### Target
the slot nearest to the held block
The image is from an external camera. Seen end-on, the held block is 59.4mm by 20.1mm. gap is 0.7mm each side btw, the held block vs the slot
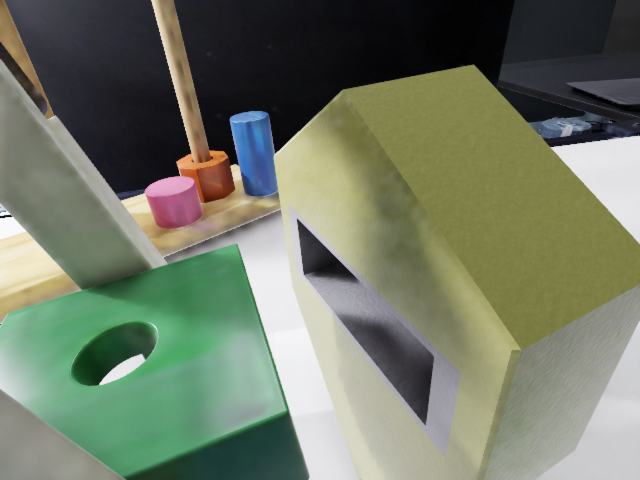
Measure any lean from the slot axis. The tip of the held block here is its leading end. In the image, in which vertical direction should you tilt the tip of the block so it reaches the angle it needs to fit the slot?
Up
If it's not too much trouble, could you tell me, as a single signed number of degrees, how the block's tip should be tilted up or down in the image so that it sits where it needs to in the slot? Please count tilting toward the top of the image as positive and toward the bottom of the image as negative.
+3°
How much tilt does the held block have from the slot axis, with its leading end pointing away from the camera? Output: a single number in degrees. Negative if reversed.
-9
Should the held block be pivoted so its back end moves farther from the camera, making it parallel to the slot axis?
No
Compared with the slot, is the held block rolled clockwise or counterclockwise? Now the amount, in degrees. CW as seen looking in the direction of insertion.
Counterclockwise, 3 deg
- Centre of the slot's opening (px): (349, 303)
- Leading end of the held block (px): (266, 335)
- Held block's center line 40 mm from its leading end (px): (86, 399)
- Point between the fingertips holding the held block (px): (159, 413)
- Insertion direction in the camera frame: [0.89, -0.30, 0.35]
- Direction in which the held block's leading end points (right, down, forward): [0.94, -0.30, 0.20]
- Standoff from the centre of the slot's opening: 22.4 mm
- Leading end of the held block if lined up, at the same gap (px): (267, 337)
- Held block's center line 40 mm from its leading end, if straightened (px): (77, 413)
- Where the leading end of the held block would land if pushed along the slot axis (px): (348, 301)
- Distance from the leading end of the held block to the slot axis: 0.4 mm
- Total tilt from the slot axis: 9 deg
